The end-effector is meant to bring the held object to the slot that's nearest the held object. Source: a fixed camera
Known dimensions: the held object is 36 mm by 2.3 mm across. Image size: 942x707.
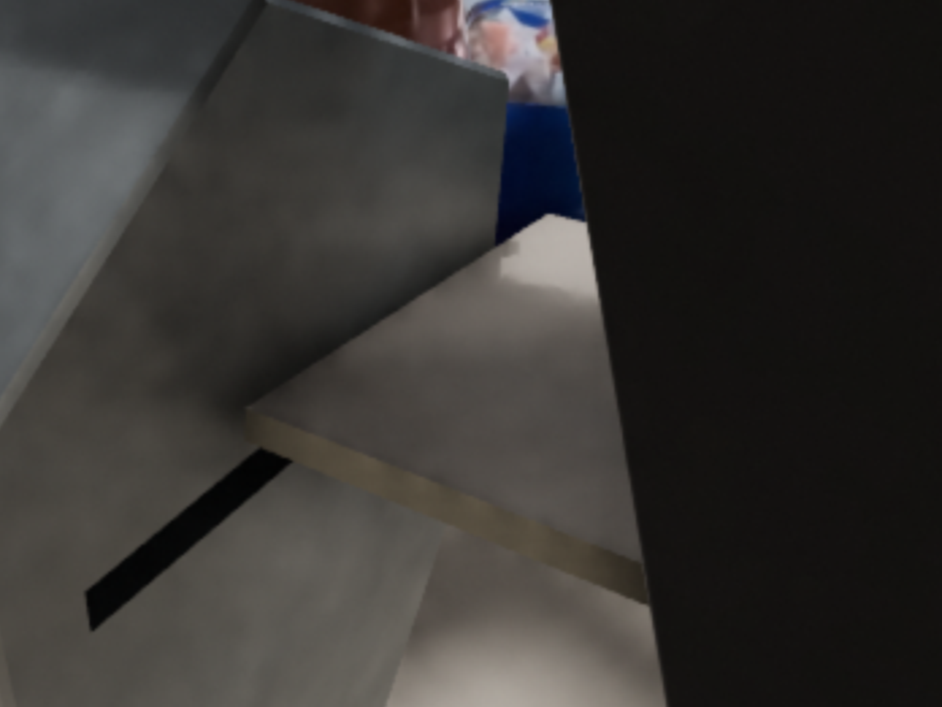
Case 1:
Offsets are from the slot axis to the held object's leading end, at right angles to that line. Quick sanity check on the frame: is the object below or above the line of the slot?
Above

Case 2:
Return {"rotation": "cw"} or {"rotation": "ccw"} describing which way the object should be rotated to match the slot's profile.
{"rotation": "ccw"}

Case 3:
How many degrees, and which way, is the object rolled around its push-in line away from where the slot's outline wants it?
7° clockwise.

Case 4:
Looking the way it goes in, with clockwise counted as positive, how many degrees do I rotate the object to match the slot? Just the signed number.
-7

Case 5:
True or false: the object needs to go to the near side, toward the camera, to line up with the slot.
True

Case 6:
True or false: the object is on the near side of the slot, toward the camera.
False

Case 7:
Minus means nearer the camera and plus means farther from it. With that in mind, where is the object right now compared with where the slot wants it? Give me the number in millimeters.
+8 mm
